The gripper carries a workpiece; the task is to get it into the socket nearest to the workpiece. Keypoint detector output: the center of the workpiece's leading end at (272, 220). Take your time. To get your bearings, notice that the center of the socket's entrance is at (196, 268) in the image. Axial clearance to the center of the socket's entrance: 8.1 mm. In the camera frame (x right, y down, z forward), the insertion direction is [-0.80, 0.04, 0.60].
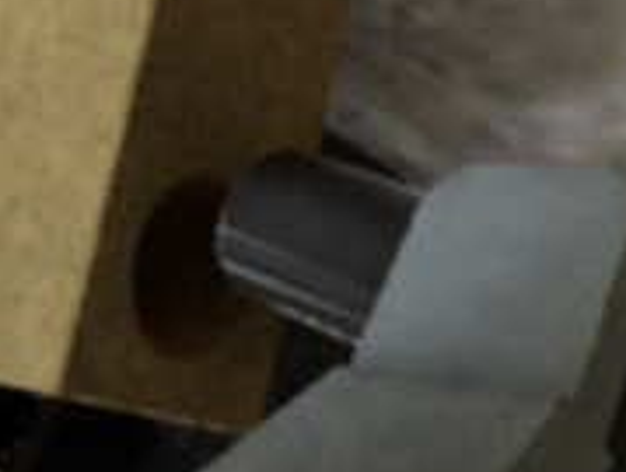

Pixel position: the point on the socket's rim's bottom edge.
(183, 363)

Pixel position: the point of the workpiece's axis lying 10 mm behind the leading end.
(344, 249)

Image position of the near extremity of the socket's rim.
(133, 260)

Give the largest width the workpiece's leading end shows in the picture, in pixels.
155

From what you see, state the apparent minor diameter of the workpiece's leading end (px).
108

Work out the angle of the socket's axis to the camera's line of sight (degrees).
48

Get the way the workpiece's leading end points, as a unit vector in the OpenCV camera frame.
[-0.69, -0.10, 0.72]

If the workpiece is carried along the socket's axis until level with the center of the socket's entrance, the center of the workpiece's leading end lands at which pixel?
(208, 213)

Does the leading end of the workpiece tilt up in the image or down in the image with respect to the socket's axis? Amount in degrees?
10 degrees up

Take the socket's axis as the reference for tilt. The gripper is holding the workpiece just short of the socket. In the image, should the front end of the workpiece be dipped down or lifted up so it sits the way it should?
down

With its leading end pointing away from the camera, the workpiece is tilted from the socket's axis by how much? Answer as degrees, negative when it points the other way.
7

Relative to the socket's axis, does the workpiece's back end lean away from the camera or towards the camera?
Towards

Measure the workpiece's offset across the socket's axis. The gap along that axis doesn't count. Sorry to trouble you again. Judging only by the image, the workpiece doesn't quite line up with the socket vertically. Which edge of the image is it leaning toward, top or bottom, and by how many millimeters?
Top, 5.2 mm

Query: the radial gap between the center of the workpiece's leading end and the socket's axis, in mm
5.2

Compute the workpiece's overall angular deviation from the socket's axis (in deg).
12
